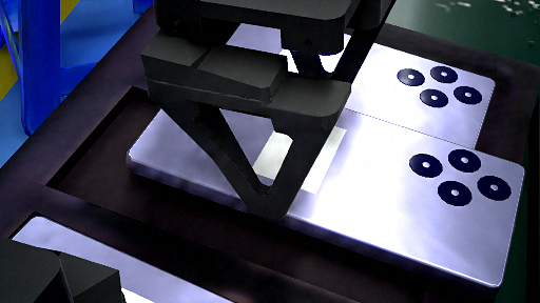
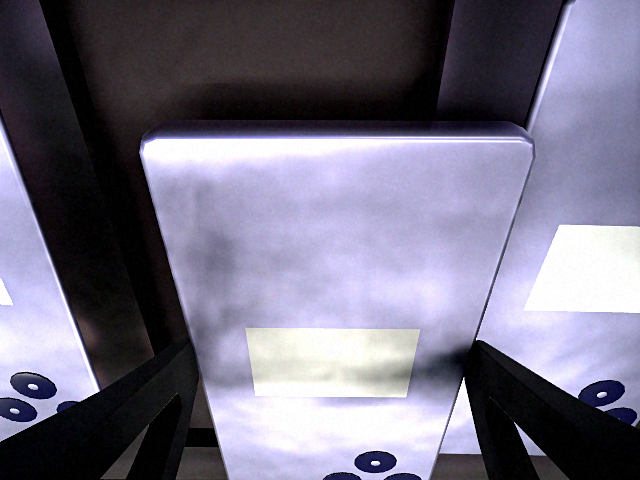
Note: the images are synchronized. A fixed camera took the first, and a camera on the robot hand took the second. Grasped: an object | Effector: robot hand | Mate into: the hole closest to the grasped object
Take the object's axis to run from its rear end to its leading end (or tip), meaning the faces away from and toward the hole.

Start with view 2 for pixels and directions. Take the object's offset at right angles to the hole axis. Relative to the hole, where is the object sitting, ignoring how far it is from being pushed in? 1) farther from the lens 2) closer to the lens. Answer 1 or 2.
1

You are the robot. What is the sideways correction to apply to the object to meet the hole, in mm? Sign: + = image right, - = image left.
-19.3 mm
